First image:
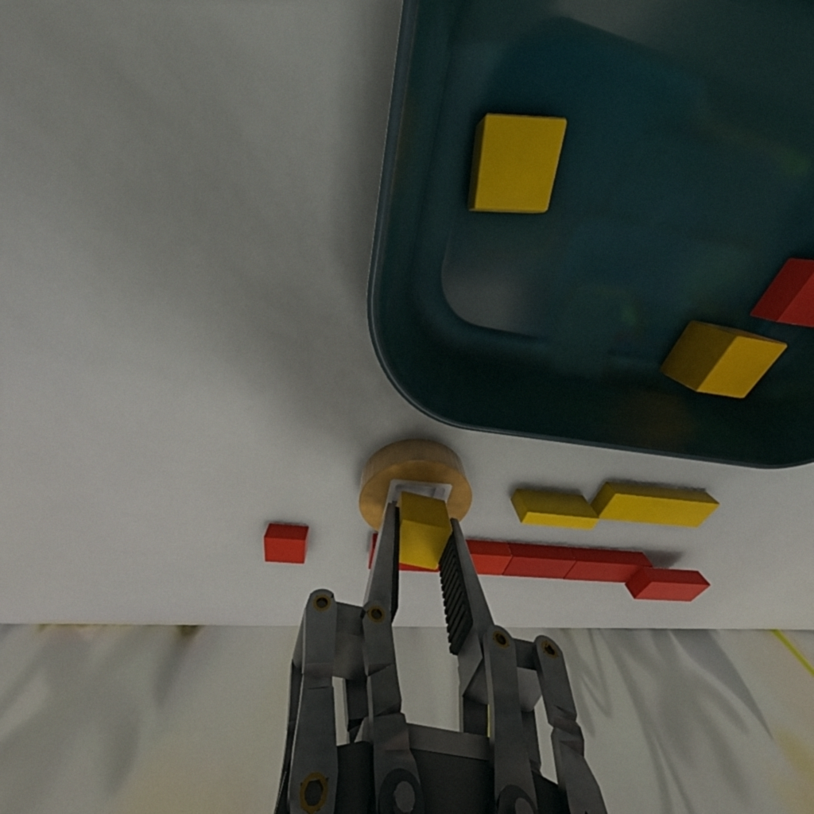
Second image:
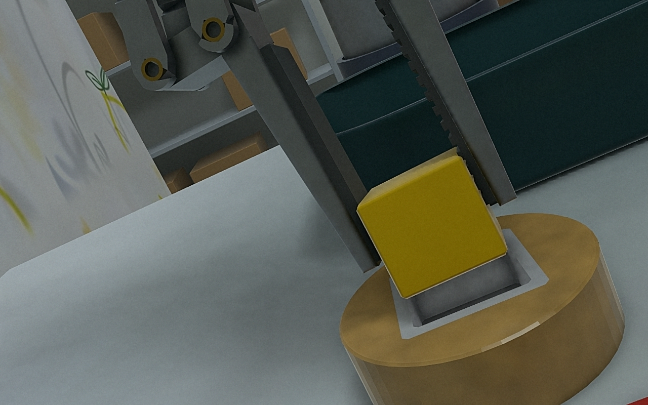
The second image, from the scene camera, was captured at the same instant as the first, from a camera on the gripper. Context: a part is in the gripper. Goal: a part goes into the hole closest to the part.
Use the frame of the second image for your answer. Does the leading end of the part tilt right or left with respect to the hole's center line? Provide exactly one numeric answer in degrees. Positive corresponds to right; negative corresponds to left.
4
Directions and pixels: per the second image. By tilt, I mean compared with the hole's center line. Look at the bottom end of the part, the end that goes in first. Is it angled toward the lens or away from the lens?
toward
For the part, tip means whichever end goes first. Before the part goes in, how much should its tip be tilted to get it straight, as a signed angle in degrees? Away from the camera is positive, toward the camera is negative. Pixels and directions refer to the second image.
+11°
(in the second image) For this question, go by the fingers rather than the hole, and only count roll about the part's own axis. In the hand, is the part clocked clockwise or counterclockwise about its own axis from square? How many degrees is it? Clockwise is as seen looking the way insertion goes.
0°
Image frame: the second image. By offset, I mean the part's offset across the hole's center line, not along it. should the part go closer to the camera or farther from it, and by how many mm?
farther from the camera, 2 mm
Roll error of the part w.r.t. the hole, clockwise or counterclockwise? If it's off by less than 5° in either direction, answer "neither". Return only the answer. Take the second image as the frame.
clockwise
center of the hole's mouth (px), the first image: [416, 504]
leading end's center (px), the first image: [416, 514]
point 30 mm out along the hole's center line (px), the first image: [420, 546]
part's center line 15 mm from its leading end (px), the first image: [418, 530]
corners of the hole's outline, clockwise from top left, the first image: [396, 483], [445, 488], [434, 522], [387, 519]
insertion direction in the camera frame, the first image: [-0.06, -0.51, 0.86]
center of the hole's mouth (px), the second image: [460, 278]
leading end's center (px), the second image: [455, 262]
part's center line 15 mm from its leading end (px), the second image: [429, 213]
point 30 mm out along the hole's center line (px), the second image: [418, 182]
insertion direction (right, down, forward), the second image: [0.42, 0.87, 0.27]
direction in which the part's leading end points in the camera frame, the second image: [0.46, 0.88, 0.06]
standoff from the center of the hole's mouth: 6 mm
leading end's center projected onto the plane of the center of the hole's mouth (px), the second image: [463, 281]
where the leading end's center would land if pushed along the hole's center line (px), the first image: [416, 506]
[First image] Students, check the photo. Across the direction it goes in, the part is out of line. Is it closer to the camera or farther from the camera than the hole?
Farther
